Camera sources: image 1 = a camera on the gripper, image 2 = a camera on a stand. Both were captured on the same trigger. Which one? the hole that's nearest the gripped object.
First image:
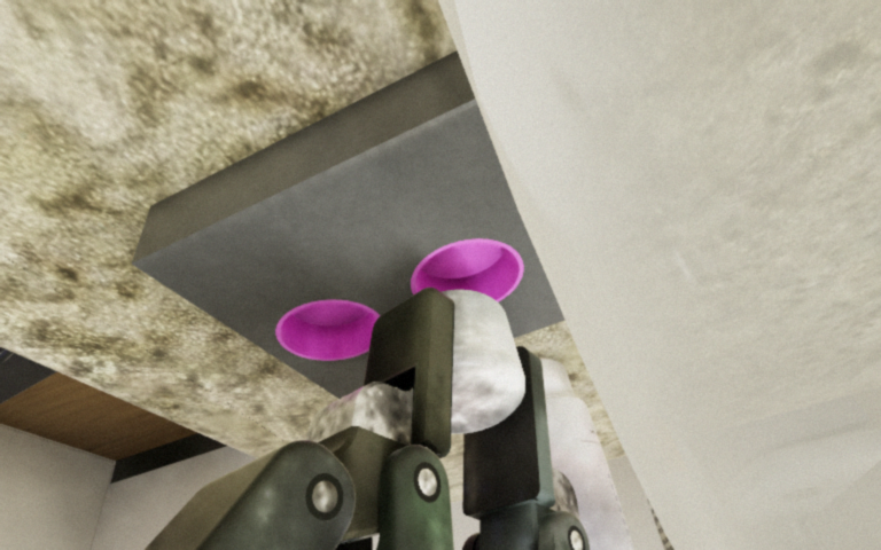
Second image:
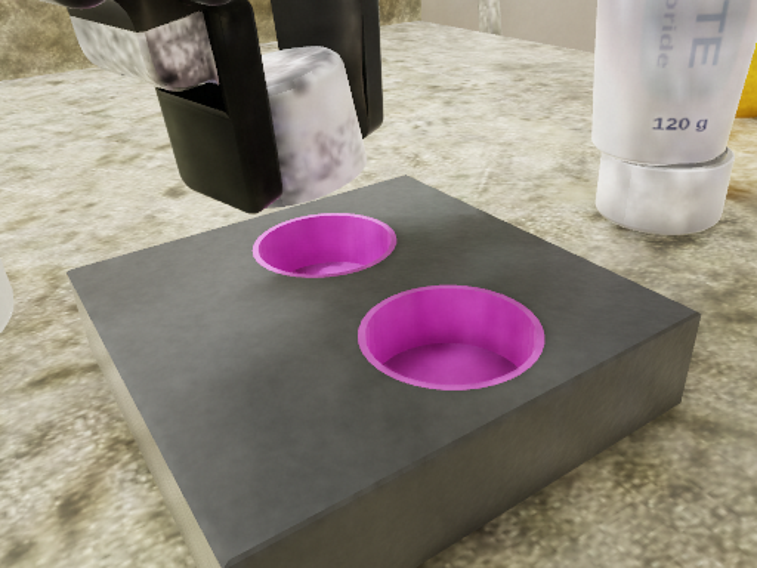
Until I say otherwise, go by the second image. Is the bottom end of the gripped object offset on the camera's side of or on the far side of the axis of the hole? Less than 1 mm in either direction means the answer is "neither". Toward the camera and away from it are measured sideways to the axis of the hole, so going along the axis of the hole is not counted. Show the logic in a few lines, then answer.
The second image: leading end at (300, 173), hole at (324, 242)
The first image: leading end at (453, 331), hole at (467, 279)
Let g be the gap along the axis, d the offset away from the second image's camera, and s the offset to the right in the second image
s ≈ -3.9 mm
In the second image it looks 14.5 mm out along the axis: 0.9 g + 0.44 d + 0.01 s = 14.5
In the first image it looks -6.7 mm across the axis (right is positive): 0.97 d - 0.23 s = -6.7
Solving: g = 20.0 mm, d = -7.8 mm
So: camera's side
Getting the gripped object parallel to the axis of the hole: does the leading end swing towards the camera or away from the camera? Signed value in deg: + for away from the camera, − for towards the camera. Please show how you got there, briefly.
If it were straight, the gripped object would be seen about 70° from end-on
It's seen about 68° from end-on
Its tail end leans 70 - 68 = 2° towards the camera, so its leading end points away from the camera
So: -2
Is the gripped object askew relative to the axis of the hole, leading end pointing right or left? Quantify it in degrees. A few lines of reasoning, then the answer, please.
Leading end at (300, 173)
20 mm back along its center line: (270, 79)
If it were straight, that would be at (289, 74)
The difference has a component of 19.1 px left
At about 5.27 px/mm, that's 19.1 / 5.27 = 3.6 mm
Its tail end leans asin(3.6 / 20) = 10° that way, so its leading end points right
So: right, 10 degrees
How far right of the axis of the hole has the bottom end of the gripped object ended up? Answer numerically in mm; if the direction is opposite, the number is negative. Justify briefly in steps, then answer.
Leading end at (300, 173), hole at (324, 242)
Gap along the axis ≈ 20.0 mm
Pushed straight in, it lands at (309, 259)
Its miss has a component of 17.1 px left
Scale that way ≈ 4.42 px/mm
Offset = 17.1 / 4.42 = 3.9 mm
So: -3.9
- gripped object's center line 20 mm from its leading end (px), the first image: (464, 394)
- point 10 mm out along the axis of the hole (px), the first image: (474, 306)
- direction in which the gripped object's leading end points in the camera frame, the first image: [-0.11, -0.63, 0.77]
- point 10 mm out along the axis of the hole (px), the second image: (321, 202)
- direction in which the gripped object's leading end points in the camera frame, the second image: [0.22, 0.81, 0.54]
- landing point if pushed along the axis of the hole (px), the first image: (441, 272)
